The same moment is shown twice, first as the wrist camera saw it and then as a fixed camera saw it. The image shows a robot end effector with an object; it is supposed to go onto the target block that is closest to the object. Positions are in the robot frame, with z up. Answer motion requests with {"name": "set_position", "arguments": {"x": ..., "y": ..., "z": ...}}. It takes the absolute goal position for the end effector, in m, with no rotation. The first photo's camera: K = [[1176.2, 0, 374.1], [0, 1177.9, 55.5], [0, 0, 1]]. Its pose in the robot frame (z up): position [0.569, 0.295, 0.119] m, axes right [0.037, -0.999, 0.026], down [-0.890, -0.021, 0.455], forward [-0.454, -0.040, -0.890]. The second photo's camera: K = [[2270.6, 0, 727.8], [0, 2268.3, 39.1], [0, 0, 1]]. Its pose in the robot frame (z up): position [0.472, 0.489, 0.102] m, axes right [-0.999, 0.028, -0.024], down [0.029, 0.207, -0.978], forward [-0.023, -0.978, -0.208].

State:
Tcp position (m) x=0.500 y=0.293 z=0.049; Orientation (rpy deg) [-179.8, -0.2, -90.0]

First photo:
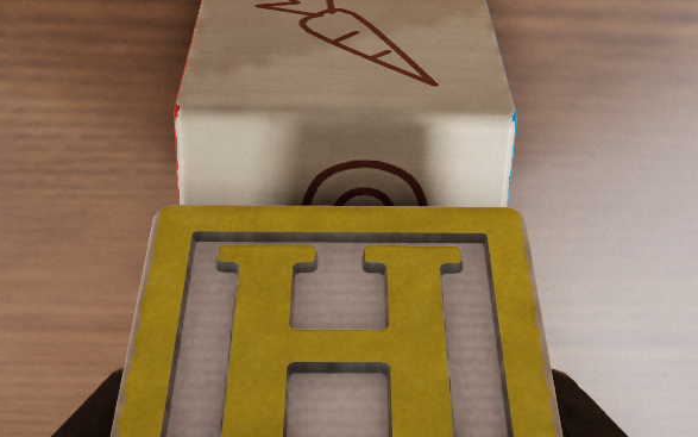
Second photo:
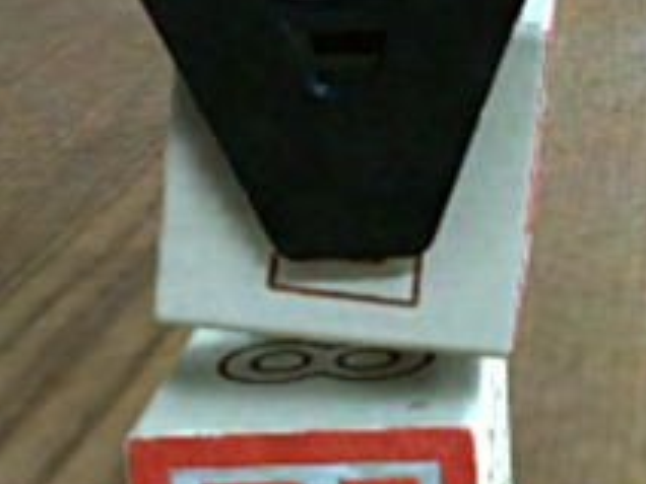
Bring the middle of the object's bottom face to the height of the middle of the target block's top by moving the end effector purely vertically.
{"name": "set_position", "arguments": {"x": 0.500, "y": 0.293, "z": 0.042}}

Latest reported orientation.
[-179.8, -0.2, -90.0]
